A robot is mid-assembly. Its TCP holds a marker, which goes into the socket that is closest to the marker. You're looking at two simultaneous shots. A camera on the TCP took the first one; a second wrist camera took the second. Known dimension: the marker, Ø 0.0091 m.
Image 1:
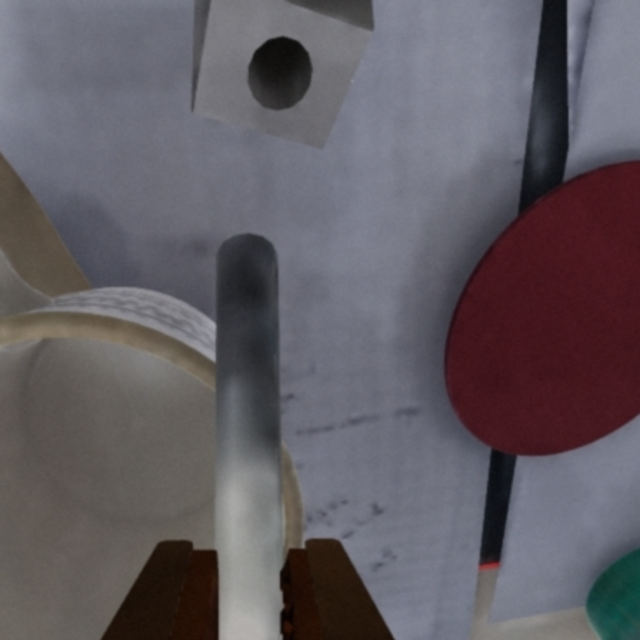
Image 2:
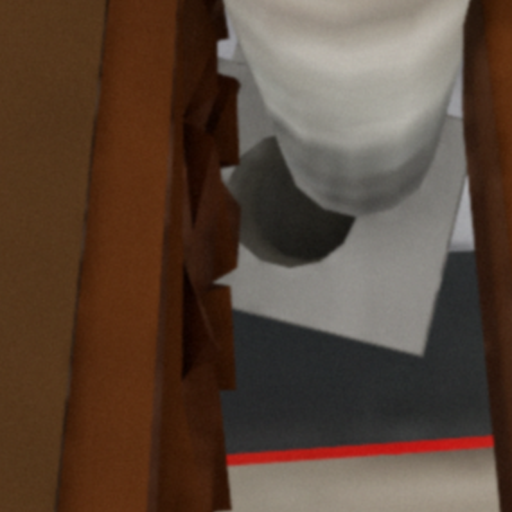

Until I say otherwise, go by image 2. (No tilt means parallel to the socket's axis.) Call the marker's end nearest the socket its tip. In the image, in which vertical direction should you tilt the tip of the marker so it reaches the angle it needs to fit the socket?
Up
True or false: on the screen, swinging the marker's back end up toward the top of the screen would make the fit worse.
True
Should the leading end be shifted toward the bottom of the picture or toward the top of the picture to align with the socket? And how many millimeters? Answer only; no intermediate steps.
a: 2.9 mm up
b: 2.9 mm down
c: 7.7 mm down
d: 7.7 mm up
b
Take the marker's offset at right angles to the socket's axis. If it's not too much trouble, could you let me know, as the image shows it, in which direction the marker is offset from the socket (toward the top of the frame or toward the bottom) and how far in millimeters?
Toward the top of the frame, 2.9 mm
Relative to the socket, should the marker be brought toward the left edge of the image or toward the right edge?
It should be brought toward the left edge.
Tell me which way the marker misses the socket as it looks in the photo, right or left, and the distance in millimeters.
Right, 5.1 millimeters
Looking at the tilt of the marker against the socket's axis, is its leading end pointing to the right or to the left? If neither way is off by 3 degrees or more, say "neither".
neither
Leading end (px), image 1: (246, 253)
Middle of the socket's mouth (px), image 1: (279, 75)
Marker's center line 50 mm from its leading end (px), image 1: (249, 599)
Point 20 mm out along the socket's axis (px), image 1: (282, 180)
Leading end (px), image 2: (359, 140)
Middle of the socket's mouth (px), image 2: (292, 199)
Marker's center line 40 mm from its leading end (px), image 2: (352, 7)
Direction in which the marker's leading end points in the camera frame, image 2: [-0.02, 0.23, 0.97]
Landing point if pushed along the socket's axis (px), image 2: (361, 160)
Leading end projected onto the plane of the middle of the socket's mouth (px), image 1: (245, 95)
